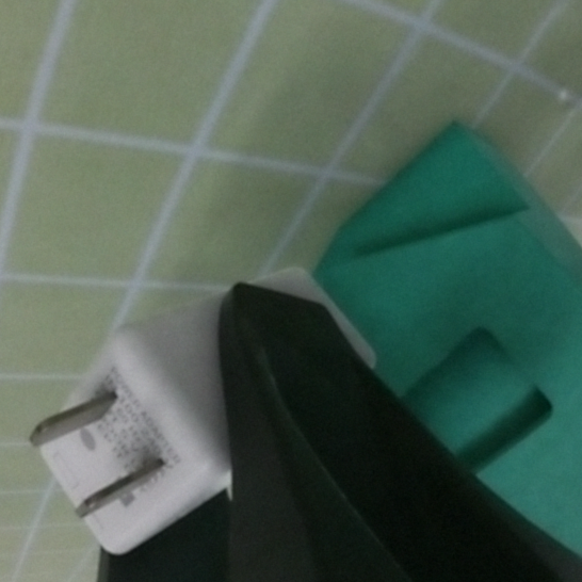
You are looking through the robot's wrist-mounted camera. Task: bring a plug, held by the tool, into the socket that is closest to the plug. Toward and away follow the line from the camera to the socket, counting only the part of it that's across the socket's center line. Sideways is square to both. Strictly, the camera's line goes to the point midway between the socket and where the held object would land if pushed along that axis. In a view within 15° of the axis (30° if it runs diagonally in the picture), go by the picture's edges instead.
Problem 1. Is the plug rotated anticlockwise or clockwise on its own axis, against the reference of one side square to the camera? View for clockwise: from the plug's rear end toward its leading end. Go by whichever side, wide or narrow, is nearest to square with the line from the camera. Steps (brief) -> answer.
Across its leading end, its midline runs from [252, 321] to [322, 409]
Square to the camera, that would run from [259, 315] to [314, 414]
So it's rolled about 12° anticlockwise
=> Anticlockwise
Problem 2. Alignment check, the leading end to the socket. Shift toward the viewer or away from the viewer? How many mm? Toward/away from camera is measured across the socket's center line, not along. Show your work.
Leading end at [286, 364], socket at [456, 420]
Gap along the axis ≈ 27.6 mm
Pushed straight in, it lands at [348, 336]
Its miss has a component of 44.0 px away from the viewer
Scale that way ≈ 3.37 px/mm
Offset = 44.0 / 3.37 = 13.1 mm
=> 13.1 mm toward
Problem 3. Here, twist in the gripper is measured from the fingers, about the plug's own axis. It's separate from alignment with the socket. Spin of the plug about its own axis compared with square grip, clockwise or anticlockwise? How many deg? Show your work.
Across its leading end, its midline runs from [252, 321] to [322, 409]
Square in the fingers, that would run from [251, 321] to [323, 408]
So it's rolled about 1° clockwise
=> 1 deg clockwise
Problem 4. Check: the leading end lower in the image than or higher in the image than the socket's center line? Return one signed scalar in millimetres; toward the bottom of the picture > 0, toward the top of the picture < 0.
-33.3
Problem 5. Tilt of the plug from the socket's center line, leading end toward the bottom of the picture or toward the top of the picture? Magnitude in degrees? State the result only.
3 deg up
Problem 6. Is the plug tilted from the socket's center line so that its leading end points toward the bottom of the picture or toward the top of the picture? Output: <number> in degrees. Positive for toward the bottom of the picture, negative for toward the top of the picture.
-3
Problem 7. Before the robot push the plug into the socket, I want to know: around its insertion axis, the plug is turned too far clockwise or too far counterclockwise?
Too far clockwise
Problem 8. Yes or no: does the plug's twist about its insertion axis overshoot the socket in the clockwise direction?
Yes
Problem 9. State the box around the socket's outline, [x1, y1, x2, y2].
[365, 320, 559, 505]
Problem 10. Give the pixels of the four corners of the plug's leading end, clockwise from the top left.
[304, 263], [383, 356], [271, 451], [208, 369]
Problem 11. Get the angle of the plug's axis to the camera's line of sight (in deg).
39
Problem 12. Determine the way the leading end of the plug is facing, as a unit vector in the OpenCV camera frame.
[0.58, -0.14, 0.80]
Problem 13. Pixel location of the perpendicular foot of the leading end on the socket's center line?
[408, 465]
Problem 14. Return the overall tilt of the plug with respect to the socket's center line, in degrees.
3
